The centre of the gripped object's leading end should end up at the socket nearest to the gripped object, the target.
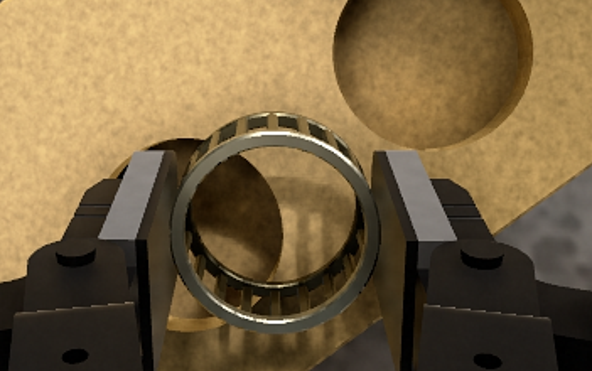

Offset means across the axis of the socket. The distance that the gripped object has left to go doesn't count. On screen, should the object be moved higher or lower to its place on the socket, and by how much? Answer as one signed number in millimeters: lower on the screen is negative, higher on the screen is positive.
-6 mm

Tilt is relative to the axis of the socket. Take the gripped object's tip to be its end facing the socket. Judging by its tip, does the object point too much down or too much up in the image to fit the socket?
up

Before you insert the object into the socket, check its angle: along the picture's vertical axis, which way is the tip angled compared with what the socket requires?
Up

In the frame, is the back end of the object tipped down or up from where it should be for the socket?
down

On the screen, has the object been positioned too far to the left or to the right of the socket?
It has been positioned too far to the right.

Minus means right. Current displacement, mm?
-16 mm
